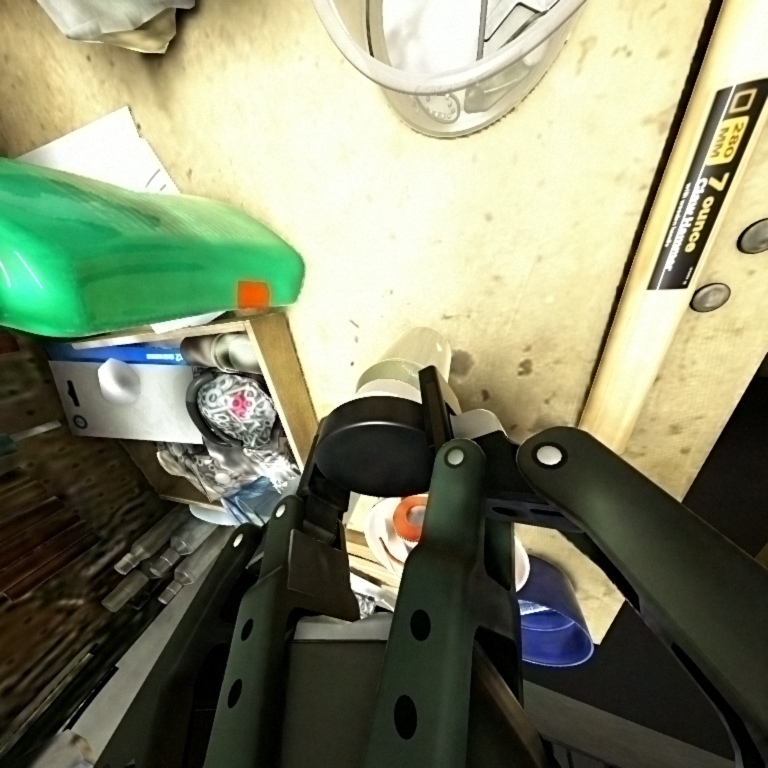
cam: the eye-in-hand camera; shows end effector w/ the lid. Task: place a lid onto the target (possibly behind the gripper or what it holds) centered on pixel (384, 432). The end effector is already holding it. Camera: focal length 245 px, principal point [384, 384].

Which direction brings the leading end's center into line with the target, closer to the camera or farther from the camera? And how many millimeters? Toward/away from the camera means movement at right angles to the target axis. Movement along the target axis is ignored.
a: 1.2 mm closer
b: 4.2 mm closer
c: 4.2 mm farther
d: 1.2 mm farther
c
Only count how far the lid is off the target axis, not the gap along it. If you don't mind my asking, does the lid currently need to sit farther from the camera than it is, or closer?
farther
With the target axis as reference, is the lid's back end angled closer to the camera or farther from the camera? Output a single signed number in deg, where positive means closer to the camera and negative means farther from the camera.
-9.6
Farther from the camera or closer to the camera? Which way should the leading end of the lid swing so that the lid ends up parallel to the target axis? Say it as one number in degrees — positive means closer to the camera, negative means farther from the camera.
-9.6
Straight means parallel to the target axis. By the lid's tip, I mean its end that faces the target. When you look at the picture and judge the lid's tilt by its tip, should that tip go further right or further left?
The tip should go further right.
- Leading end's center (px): [385, 441]
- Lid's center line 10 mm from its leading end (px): [383, 464]
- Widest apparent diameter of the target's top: 94 px
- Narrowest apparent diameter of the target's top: 71 px
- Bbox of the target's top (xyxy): [341, 390, 431, 468]
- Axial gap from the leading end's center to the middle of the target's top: 9.3 mm
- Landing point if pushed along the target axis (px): [391, 427]
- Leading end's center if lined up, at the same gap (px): [377, 446]
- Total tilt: 19.4°
